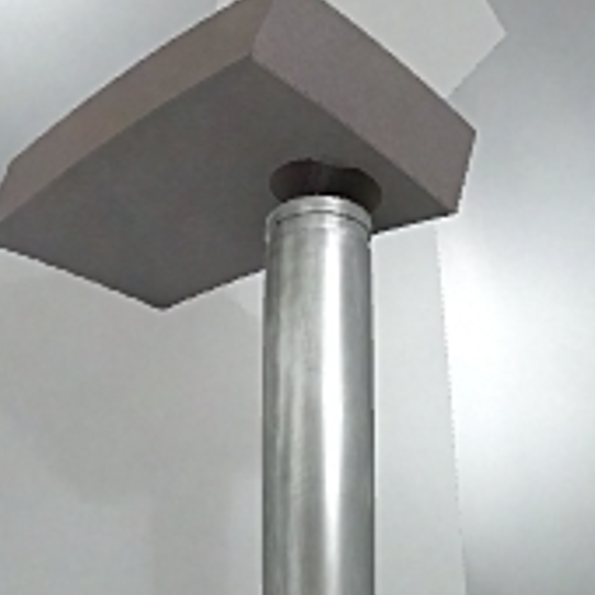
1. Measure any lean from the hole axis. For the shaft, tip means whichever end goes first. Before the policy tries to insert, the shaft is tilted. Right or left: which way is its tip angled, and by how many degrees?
Left, 11 degrees
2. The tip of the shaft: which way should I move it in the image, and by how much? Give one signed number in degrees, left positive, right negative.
-11°
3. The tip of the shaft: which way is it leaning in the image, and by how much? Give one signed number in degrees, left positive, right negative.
11°
